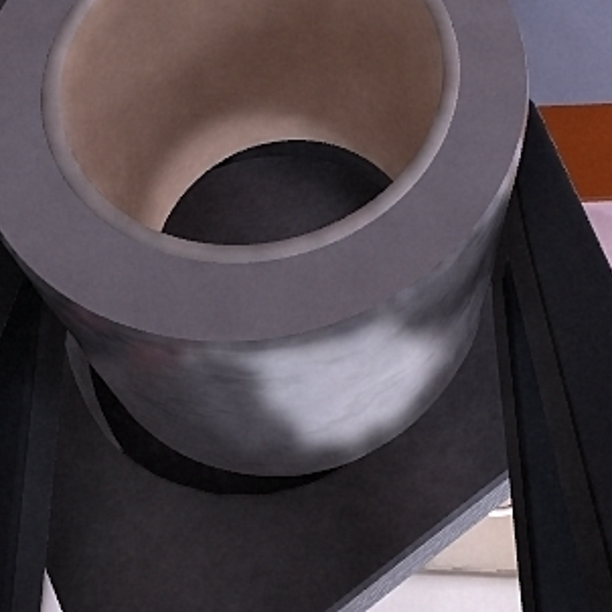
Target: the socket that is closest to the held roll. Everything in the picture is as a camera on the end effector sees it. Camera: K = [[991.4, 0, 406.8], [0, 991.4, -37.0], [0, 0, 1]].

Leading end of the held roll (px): [289, 261]
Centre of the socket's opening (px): [259, 283]
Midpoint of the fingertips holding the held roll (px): [276, 122]
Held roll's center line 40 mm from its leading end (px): [257, 80]
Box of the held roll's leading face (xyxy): [87, 93, 485, 477]
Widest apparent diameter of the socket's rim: 397 px
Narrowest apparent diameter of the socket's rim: 362 px
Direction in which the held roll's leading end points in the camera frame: [-0.02, 0.62, 0.78]
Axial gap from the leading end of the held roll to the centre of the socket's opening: 21.0 mm
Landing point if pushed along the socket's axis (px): [303, 320]
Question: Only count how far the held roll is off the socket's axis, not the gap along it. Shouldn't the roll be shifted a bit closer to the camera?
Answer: No
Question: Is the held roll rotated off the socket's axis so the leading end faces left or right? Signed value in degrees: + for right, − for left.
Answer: -1
